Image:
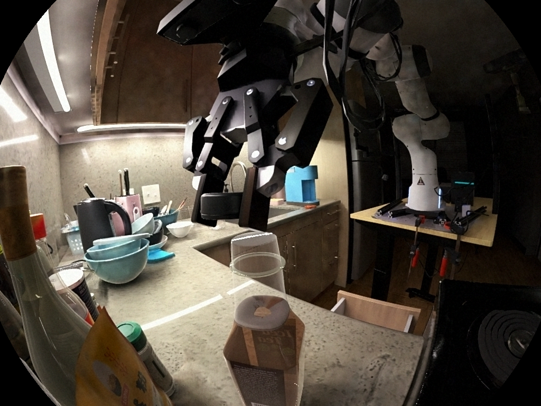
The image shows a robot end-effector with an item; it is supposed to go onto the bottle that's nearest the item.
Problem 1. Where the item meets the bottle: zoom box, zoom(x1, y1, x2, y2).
zoom(180, 150, 340, 310)
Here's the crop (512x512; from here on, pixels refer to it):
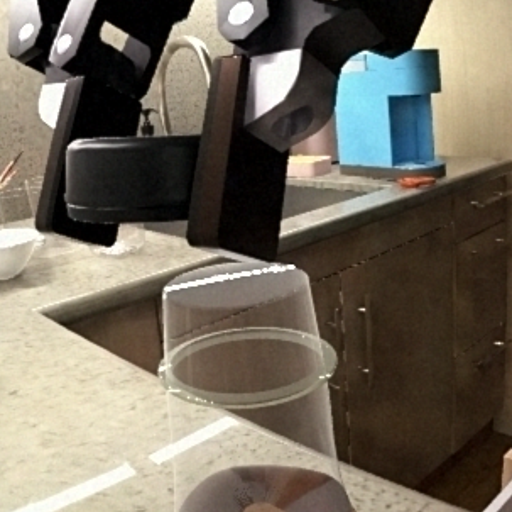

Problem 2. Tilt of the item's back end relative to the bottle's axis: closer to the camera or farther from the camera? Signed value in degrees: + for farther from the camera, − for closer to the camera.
5

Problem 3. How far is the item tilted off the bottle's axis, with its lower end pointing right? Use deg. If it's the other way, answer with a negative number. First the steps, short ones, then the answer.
Lower end at (158, 211)
10 mm back along its center line: (155, 165)
If it were straight, that would be at (153, 166)
The difference has a component of 2.6 px right
At about 4.59 px/mm, that's 2.6 / 4.59 = 0.6 mm
Its back end leans asin(0.6 / 10) = 3° that way, so its lower end points left
Answer: -3

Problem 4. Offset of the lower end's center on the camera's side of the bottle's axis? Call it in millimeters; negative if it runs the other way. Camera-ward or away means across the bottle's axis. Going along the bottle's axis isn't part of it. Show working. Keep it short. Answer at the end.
Lower end at (158, 211), bottle at (235, 281)
Gap along the axis ≈ 14.7 mm
Pushed straight on, it lands at (165, 276)
Its miss has a component of 13.0 px farther from the camera
Scale that way ≈ 1.35 px/mm
Offset = 13.0 / 1.35 = 9.6 mm
Answer: -9.6

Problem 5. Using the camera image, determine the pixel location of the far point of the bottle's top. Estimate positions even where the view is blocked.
(229, 261)

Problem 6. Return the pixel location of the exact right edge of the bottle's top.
(308, 272)

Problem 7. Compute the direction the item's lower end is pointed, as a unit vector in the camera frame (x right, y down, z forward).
[0.03, 1.00, 0.05]
